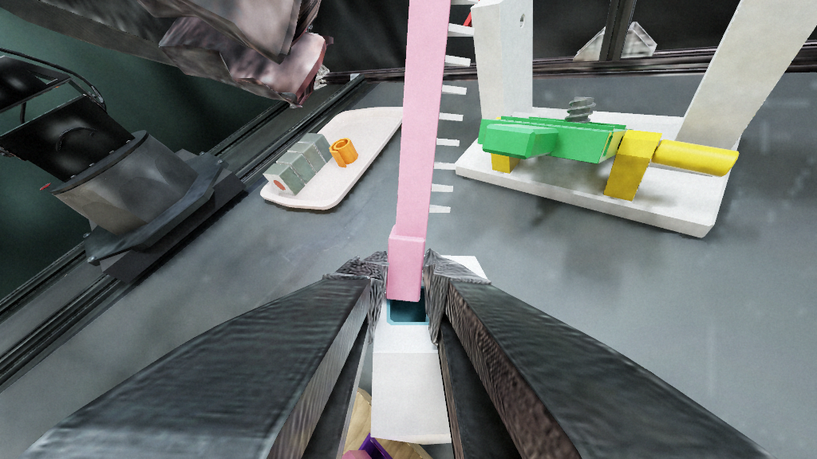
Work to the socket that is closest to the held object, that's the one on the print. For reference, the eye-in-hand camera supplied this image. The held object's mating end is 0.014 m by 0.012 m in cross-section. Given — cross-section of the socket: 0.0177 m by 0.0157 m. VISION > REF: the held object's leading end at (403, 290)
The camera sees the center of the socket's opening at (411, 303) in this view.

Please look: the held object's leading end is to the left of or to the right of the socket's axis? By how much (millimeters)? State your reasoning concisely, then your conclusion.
Leading end at (403, 290), socket at (411, 303)
Gap along the axis ≈ 3.1 mm
Pushed straight in, it lands at (403, 297)
Its miss has a component of 8.8 px to the left
Scale that way ≈ 2.69 px/mm
Offset = 8.8 / 2.69 = 3.3 mm
=> left, 3.3 mm
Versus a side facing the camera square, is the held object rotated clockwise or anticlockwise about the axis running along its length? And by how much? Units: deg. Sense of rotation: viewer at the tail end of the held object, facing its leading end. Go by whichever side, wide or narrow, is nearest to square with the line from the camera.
clockwise, 3°
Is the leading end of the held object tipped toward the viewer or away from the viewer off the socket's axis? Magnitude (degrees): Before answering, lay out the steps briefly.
If it were straight, the held object would be seen about 51° from end-on
It's seen about 56° from end-on
Its tail end leans 56 - 51 = 5° away from the viewer, so its leading end points toward the viewer
=> toward, 5°
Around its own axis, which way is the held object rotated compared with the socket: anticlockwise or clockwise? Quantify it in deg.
clockwise, 9°
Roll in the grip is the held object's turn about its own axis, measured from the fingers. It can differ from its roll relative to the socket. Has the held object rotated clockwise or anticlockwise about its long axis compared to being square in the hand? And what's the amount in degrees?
clockwise, 5°
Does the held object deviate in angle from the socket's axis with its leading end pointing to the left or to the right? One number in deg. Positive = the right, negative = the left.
1
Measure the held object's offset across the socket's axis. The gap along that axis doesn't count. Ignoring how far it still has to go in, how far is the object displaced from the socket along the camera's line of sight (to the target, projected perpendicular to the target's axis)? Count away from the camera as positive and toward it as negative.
+3.1 mm
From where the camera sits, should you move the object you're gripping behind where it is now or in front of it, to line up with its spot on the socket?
In front
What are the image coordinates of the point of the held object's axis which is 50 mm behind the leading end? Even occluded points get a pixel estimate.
(414, 151)
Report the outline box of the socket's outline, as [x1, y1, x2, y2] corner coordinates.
[389, 287, 436, 322]
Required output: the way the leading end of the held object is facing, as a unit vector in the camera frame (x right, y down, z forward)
[-0.07, 0.93, 0.35]
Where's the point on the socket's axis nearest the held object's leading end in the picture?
(412, 297)
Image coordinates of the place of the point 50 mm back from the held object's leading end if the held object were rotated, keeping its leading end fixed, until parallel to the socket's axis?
(416, 153)
